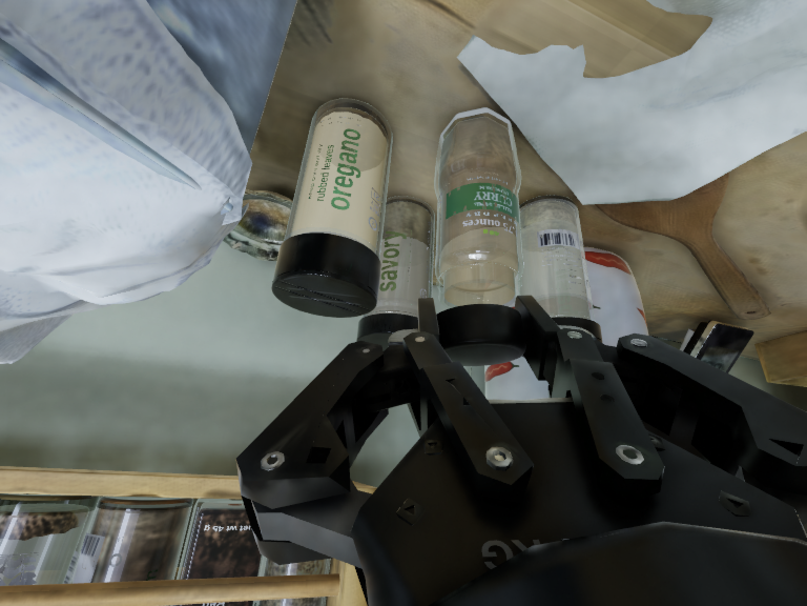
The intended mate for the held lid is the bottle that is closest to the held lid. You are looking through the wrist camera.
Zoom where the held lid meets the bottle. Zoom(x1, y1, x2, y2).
zoom(430, 250, 600, 420)
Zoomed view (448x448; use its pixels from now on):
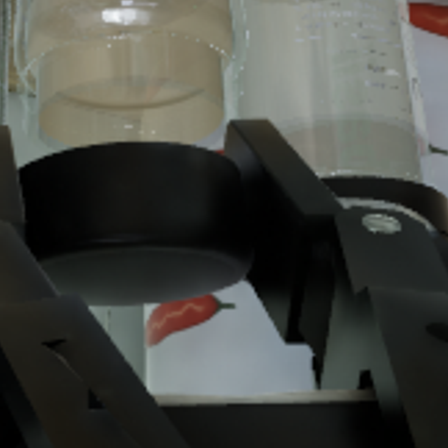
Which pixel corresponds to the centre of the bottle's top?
(129,128)
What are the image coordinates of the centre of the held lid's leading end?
(118,185)
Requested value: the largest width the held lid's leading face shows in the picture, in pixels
239 px
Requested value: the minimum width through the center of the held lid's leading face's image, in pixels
82 px
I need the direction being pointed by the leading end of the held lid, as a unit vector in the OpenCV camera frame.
[0.00, -0.92, 0.40]
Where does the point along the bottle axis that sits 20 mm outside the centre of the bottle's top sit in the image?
(131,237)
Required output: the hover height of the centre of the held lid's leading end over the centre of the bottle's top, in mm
10 mm
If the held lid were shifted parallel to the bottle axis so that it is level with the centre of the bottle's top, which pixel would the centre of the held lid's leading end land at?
(118,132)
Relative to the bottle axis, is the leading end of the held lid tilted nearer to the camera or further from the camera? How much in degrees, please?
nearer, 1°
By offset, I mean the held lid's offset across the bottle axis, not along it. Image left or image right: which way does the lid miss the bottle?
Image left
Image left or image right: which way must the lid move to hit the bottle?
Image right
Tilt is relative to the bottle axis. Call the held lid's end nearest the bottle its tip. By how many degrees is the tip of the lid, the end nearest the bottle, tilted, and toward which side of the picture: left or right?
4° to the left
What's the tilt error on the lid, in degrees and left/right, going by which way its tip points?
4° left
